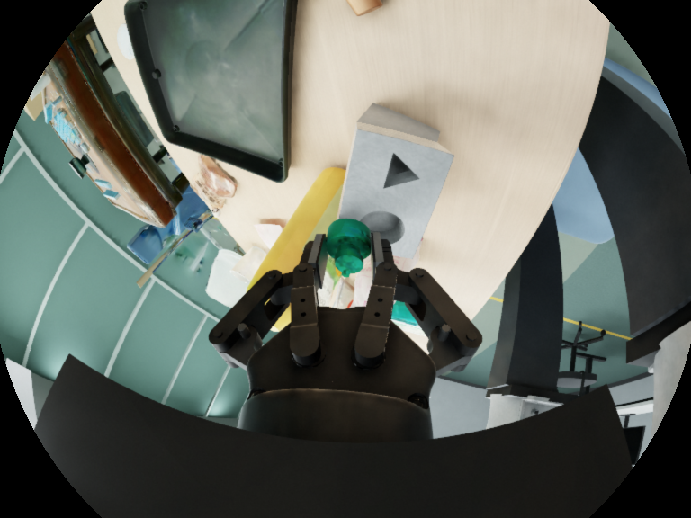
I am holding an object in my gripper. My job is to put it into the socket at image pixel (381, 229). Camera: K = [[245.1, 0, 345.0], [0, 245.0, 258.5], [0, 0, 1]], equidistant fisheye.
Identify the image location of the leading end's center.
(349, 233)
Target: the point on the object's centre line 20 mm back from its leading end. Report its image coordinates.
(349, 249)
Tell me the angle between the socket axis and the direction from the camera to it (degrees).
32.6°
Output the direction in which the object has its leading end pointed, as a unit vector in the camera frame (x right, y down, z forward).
[0.02, -0.67, 0.74]
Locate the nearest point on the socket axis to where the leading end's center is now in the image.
(382, 234)
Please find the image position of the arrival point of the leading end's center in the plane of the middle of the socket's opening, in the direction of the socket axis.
(349, 227)
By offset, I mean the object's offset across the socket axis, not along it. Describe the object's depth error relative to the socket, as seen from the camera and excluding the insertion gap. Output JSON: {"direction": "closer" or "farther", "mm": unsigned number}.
{"direction": "closer", "mm": 3.5}
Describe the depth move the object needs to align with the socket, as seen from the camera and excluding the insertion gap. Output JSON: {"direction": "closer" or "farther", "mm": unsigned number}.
{"direction": "farther", "mm": 3.5}
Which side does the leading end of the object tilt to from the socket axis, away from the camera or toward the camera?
Toward
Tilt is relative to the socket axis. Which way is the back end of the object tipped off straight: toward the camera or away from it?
The back end is tipped away from the camera.
